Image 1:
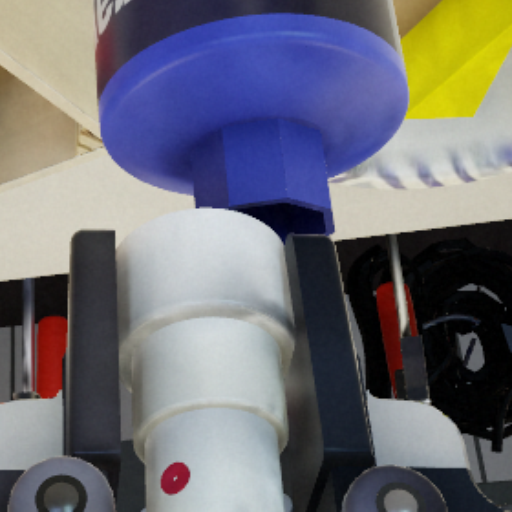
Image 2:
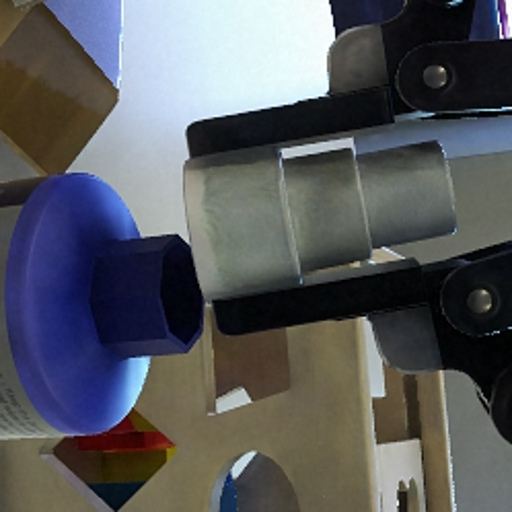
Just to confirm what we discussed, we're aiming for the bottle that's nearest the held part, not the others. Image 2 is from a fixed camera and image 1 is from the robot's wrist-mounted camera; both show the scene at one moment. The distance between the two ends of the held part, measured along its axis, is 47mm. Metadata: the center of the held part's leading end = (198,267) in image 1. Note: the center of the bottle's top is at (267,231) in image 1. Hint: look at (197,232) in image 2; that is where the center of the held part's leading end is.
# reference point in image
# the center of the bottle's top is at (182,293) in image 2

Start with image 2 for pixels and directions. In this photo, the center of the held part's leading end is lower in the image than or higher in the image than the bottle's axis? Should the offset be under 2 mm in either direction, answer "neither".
Higher
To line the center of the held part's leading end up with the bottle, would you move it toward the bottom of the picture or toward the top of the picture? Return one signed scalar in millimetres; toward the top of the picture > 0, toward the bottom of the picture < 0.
-11
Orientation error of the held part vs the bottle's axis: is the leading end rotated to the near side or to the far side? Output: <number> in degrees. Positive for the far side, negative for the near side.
-16
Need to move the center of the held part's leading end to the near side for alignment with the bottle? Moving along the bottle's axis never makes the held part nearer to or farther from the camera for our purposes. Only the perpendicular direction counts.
No
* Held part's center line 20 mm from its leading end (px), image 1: (207,376)
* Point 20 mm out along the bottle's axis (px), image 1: (281,353)
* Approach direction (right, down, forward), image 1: [-0.07, -0.89, 0.45]
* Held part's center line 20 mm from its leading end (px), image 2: (303,214)
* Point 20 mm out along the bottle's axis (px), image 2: (282,283)
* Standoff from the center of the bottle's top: 5 mm
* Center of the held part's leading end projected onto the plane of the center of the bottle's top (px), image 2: (171,235)
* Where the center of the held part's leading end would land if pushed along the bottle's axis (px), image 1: (196,237)
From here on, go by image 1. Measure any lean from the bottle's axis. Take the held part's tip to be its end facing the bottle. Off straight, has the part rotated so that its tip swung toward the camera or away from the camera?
Away from the camera
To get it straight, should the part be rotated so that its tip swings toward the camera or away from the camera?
Toward the camera
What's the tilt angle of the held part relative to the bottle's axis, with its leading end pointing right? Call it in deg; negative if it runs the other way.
-1
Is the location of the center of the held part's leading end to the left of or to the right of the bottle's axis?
Left
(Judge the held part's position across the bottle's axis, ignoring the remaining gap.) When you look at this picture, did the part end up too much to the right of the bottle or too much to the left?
left
